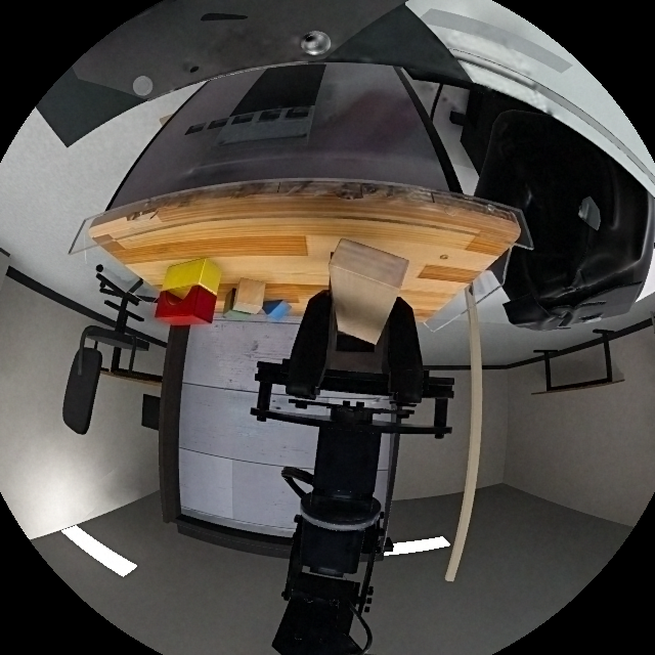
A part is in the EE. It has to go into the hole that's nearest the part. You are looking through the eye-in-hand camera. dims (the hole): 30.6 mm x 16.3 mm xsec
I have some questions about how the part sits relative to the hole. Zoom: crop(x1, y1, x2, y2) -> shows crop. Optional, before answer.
crop(300, 240, 420, 360)
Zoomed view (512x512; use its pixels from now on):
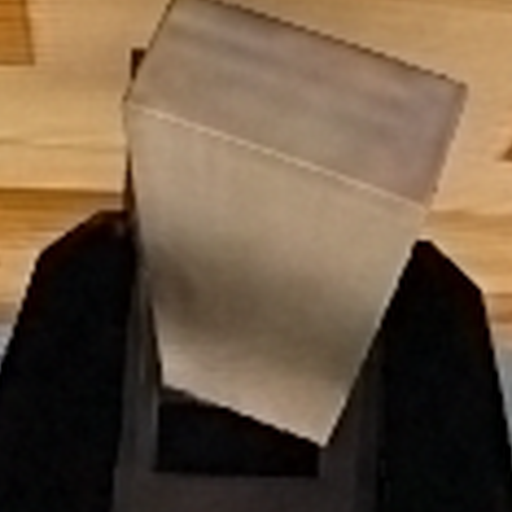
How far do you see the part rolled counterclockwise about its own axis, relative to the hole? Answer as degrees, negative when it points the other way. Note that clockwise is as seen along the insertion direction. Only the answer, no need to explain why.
-21
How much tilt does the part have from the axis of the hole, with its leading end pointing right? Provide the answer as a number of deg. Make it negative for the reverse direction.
0
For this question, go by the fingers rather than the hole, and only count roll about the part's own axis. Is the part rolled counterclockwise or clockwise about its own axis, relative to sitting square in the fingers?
Clockwise
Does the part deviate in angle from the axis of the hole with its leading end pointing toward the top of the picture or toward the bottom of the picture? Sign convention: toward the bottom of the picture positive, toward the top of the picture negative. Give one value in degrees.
0
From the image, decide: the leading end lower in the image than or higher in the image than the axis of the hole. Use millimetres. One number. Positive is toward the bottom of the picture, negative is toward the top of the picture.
-6.7
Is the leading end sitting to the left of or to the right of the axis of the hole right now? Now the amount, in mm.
3.4 mm right
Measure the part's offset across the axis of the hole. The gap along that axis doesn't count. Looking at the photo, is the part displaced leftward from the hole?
No
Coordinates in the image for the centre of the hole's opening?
(238, 430)
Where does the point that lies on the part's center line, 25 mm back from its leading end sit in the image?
(264, 330)
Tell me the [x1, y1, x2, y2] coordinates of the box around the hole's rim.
[149, 383, 326, 477]
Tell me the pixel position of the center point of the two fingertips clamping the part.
(263, 260)
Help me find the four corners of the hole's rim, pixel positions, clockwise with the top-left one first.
(153, 383), (326, 386), (325, 477), (149, 473)
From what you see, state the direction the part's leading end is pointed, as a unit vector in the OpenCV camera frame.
[0.09, 0.27, 0.96]
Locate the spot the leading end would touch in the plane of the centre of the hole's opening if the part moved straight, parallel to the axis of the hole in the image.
(257, 392)
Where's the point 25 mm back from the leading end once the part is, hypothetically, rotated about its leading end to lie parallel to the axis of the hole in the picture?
(264, 330)
